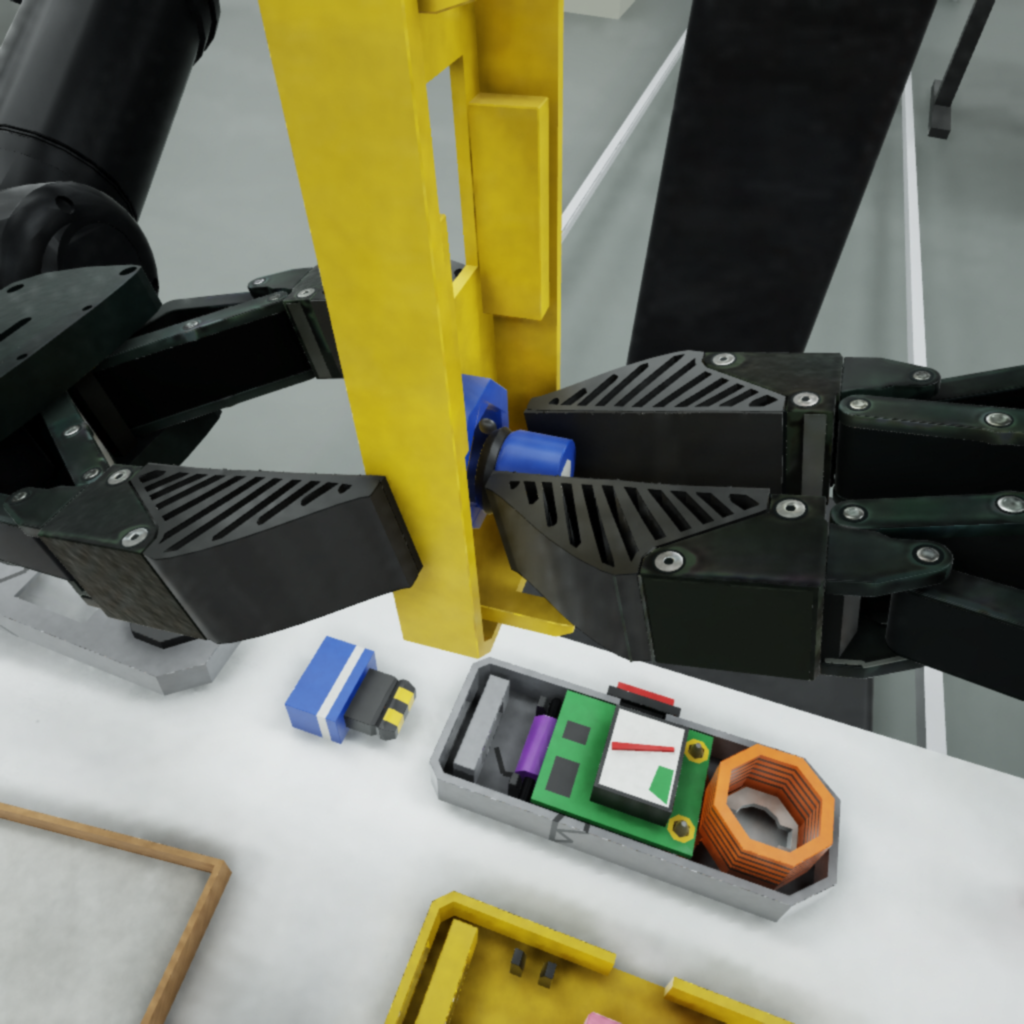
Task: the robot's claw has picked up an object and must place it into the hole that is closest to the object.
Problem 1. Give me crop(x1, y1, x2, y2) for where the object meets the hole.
crop(390, 350, 590, 550)
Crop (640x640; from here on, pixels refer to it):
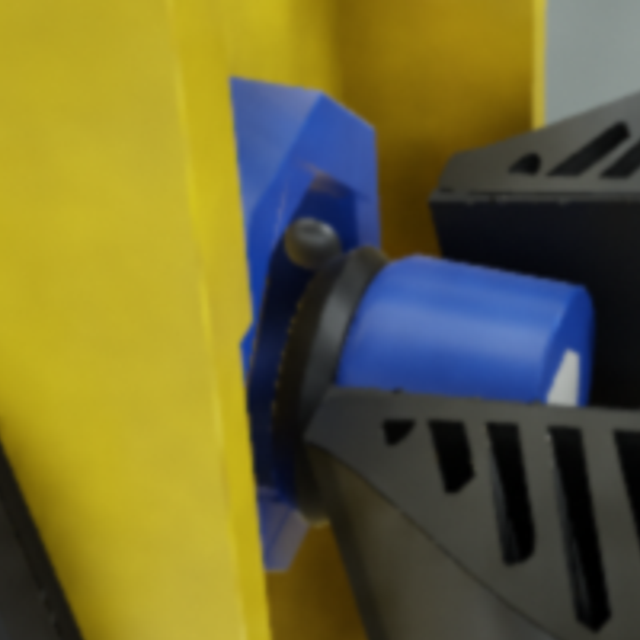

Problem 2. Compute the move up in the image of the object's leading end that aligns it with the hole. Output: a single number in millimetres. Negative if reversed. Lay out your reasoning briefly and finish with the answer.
Leading end at (313,380), hole at (304,343)
Gap along the axis ≈ 0.6 mm
Pushed straight in, it lands at (306,379)
Its miss has a component of 34.7 px down in the image
Scale that way ≈ 13.02 px/mm
Offset = 34.7 / 13.02 = 2.7 mm
Final answer: 2.7

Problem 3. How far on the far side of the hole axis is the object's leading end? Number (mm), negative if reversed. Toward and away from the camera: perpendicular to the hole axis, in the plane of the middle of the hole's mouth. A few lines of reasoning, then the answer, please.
Leading end at (313,380), hole at (304,343)
Gap along the axis ≈ 0.6 mm
Pushed straight in, it lands at (306,379)
Its miss has a component of 7.8 px farther from the camera
Scale that way ≈ 3.74 px/mm
Offset = 7.8 / 3.74 = 2.1 mm
Final answer: 2.1

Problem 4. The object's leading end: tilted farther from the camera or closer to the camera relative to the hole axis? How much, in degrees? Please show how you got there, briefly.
If it were straight, the object would be seen about 74° from end-on
It's seen about 74° from end-on
Its tail end leans 74 - 74 = 0°
Final answer: 0°
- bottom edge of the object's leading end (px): (286,512)
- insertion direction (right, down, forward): [-0.95, -0.19, 0.24]
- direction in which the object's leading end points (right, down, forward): [-0.95, -0.21, 0.24]
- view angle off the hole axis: 73°
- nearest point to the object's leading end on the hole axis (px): (311,345)
